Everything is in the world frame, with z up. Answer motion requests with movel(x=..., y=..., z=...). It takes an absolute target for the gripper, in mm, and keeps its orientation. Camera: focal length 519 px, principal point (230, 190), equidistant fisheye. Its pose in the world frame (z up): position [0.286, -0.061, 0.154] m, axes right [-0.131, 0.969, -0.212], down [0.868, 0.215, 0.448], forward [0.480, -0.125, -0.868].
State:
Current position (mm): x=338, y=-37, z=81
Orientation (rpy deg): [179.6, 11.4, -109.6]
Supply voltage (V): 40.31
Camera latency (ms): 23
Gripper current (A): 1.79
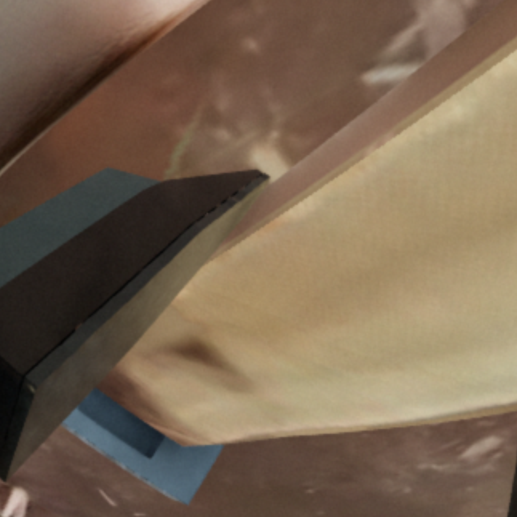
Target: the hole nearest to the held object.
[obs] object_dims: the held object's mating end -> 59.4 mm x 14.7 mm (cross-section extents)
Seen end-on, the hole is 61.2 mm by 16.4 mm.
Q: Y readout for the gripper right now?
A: -37
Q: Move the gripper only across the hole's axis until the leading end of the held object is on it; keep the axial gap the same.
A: movel(x=338, y=-47, z=89)
